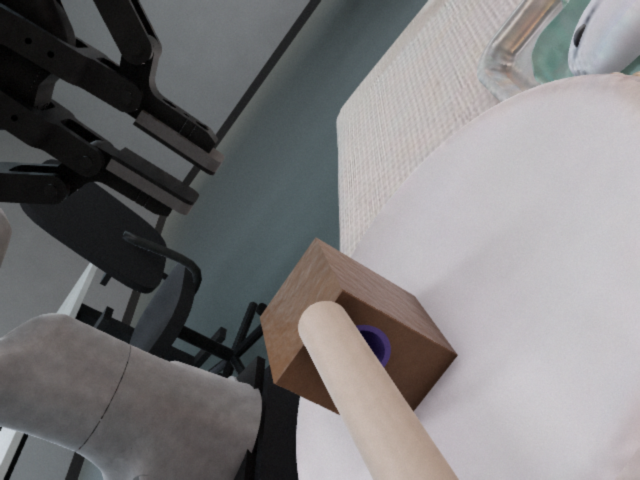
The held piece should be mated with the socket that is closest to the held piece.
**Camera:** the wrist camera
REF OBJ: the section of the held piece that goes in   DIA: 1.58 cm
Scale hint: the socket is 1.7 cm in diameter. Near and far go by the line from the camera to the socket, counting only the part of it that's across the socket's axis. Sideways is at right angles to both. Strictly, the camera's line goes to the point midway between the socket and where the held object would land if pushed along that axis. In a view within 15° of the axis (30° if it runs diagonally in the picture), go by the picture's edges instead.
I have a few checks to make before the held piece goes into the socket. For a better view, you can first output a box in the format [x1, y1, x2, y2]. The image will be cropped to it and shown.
[190, 180, 450, 440]
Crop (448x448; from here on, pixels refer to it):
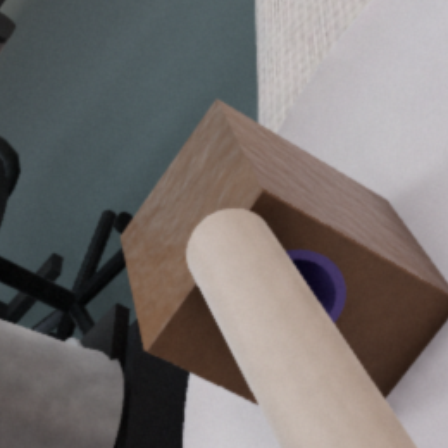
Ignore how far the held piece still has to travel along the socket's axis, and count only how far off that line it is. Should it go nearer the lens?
No
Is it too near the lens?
Yes
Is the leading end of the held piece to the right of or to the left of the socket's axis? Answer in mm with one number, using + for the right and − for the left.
-7.0
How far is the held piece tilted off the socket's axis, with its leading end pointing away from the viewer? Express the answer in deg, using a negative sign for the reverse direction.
-4
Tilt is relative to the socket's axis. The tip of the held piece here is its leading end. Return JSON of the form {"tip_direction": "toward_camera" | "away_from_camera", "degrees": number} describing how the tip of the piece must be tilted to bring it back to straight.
{"tip_direction": "away_from_camera", "degrees": 4}
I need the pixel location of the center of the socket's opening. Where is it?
(291, 299)
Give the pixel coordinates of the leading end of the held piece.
(226, 242)
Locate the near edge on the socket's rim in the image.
(276, 263)
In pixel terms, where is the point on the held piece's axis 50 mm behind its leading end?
(329, 419)
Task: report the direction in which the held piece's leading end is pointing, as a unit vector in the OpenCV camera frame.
[-0.29, -0.38, 0.88]
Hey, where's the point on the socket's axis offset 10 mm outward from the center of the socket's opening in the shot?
(305, 328)
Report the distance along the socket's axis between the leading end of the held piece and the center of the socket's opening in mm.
3.0 mm
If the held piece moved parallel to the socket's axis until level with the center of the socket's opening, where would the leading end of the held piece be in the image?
(222, 234)
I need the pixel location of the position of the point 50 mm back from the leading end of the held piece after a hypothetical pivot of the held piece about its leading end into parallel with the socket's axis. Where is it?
(293, 414)
